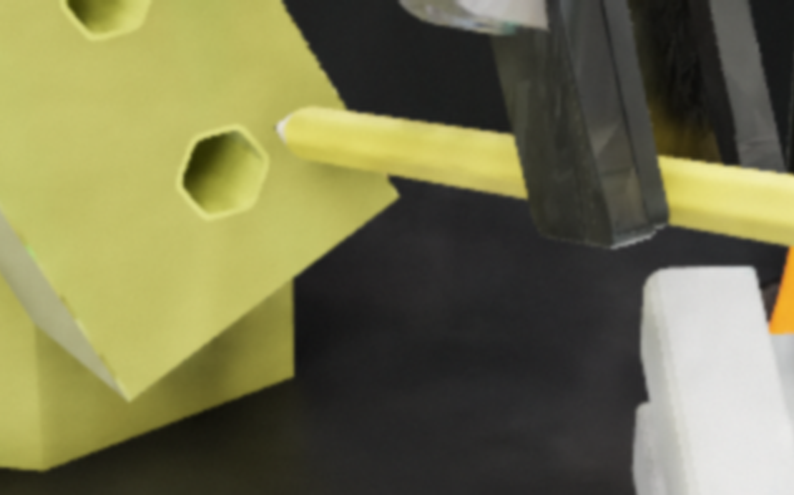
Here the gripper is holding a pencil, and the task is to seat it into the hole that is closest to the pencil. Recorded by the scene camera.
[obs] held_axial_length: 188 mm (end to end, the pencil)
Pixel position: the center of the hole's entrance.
(223, 172)

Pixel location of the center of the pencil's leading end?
(275, 127)

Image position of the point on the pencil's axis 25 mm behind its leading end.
(342, 138)

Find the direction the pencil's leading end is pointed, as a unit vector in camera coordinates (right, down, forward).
[-0.38, -0.12, 0.92]

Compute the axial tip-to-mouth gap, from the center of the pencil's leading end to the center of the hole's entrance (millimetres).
0.3

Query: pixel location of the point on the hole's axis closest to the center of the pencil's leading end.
(223, 172)

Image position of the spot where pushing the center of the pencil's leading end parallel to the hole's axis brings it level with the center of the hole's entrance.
(274, 127)

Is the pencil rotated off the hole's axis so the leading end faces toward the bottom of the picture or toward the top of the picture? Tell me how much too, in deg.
11 degrees down

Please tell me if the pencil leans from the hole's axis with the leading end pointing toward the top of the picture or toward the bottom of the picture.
down

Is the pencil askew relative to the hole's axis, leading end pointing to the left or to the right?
right

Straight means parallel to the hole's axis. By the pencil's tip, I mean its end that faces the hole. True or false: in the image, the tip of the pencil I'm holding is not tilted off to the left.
True

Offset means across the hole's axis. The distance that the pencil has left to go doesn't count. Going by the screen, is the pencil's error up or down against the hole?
The error is up on the screen.

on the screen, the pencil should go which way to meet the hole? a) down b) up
a

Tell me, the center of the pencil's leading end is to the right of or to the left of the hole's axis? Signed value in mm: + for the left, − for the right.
-7.9

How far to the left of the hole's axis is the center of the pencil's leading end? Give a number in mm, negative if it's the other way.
-7.9

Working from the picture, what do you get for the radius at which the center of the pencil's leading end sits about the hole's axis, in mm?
9.7
